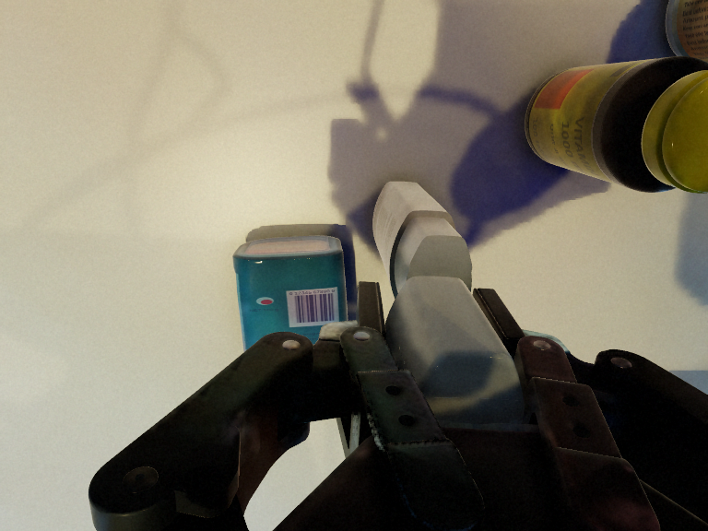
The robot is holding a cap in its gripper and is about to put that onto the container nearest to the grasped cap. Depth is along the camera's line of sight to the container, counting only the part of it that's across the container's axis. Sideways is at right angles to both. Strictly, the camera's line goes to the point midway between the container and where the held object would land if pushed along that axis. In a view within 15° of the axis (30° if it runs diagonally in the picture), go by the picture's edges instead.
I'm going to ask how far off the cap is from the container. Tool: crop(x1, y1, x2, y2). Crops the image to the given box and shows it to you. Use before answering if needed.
crop(260, 160, 590, 490)
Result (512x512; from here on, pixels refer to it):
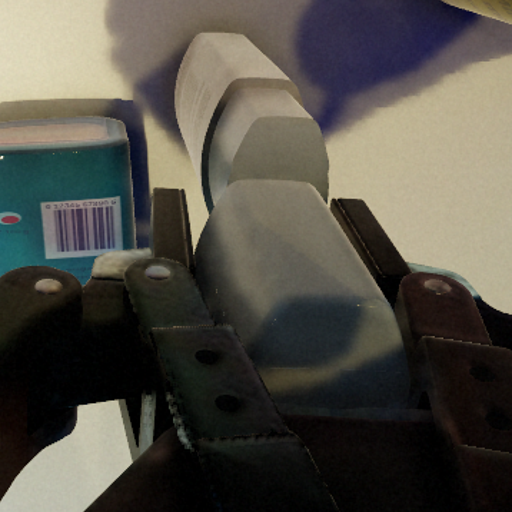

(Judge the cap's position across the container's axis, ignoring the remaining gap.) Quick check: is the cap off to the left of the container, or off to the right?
It's off to the left.

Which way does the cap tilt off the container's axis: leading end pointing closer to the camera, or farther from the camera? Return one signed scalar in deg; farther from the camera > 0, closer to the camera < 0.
-1

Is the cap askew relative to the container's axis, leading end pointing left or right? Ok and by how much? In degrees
right, 1°

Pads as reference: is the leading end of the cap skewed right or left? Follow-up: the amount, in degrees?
left, 3°

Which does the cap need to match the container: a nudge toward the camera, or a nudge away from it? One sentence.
It needs a nudge toward the camera.

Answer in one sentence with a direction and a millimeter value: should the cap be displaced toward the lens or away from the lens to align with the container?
It should be displaced 2.8 mm toward the lens.

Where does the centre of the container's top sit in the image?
(277, 197)

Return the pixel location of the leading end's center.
(259, 281)

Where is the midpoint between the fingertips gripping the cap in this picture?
(252, 230)

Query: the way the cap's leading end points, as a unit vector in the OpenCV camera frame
[-0.04, -0.36, 0.93]

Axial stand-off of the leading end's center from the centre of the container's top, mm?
25.9 mm

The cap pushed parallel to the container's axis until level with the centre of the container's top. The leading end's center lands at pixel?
(238, 227)

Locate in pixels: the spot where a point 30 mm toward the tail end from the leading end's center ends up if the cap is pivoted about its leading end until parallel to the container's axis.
(295, 371)

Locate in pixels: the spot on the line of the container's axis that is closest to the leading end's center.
(305, 247)
